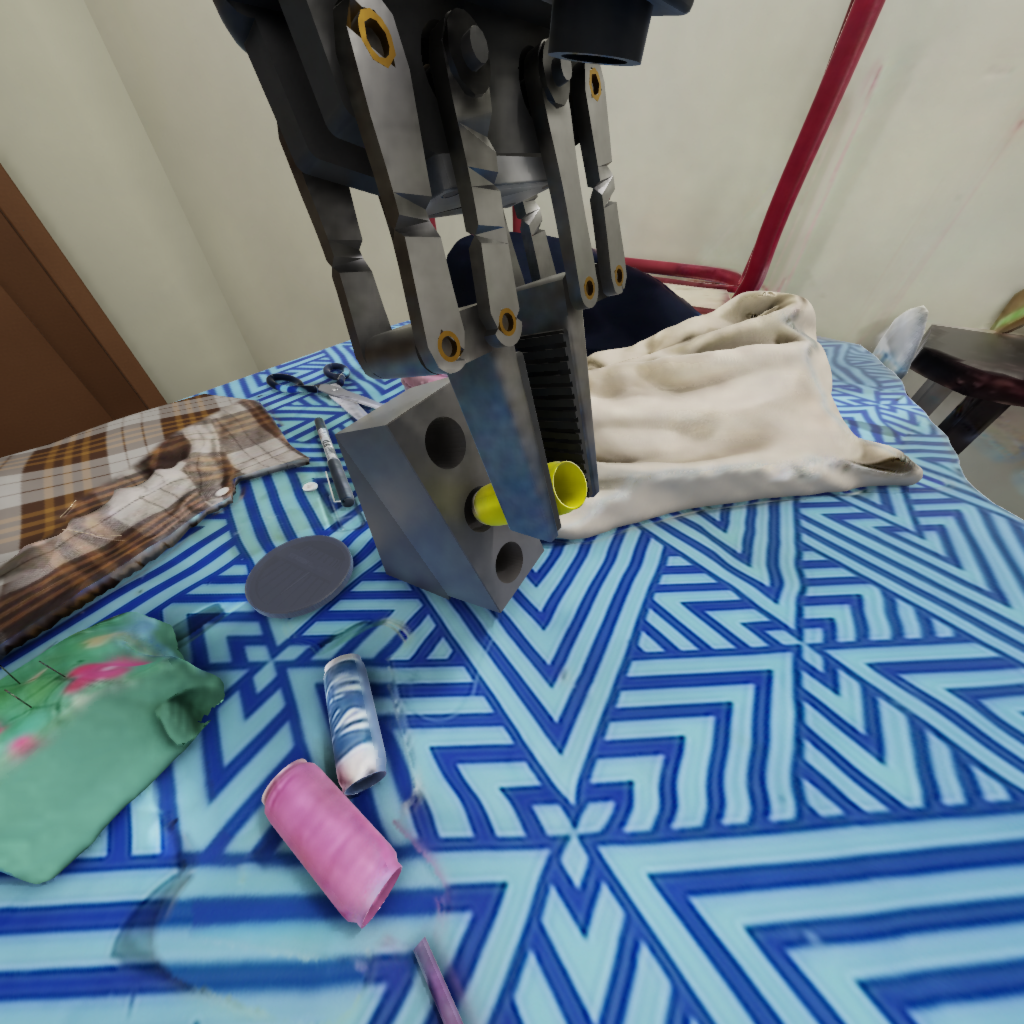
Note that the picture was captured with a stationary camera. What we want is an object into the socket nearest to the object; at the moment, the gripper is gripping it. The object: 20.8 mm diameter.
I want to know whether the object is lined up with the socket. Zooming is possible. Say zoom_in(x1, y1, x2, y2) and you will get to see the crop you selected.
zoom_in(420, 380, 670, 630)
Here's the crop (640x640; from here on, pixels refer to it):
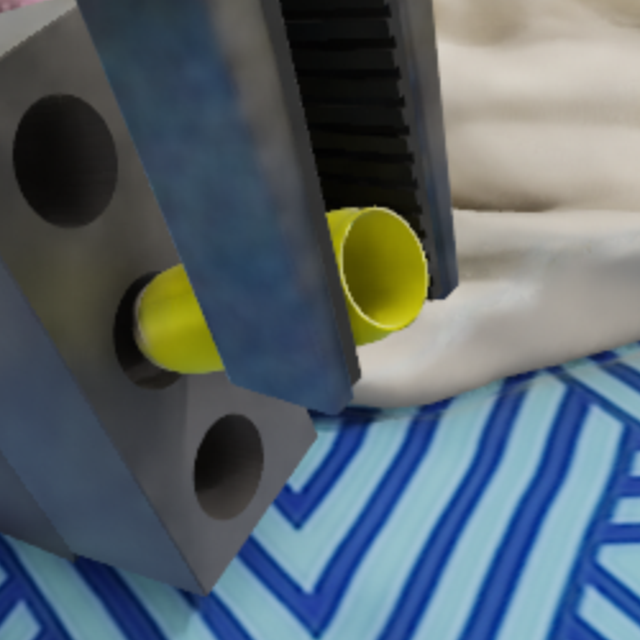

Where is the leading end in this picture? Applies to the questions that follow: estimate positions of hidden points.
(172, 323)

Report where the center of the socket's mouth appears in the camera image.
(157, 330)

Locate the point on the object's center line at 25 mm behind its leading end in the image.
(250, 304)

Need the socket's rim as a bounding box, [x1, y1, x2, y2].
[113, 271, 198, 390]

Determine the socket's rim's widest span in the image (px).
119

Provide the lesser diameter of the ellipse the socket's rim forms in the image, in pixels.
84

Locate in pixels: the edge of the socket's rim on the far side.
(198, 333)

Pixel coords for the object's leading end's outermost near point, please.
(131, 322)

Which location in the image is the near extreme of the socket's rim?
(113, 327)

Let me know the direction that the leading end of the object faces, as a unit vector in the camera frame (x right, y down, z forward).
[-0.59, 0.12, 0.80]

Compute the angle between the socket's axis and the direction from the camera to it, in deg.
45

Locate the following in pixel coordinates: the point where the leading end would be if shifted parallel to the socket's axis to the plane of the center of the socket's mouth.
(154, 322)

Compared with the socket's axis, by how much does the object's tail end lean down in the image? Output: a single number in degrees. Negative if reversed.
-10

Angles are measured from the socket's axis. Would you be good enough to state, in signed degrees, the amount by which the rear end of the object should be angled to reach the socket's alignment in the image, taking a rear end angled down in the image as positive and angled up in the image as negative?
+10°

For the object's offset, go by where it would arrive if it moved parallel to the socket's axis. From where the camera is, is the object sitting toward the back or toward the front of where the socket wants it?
front

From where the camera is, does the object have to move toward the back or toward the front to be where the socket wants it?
back

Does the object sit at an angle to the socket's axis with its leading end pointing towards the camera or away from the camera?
away

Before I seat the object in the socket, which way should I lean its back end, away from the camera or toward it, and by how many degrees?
Away from the camera, by 14 degrees.
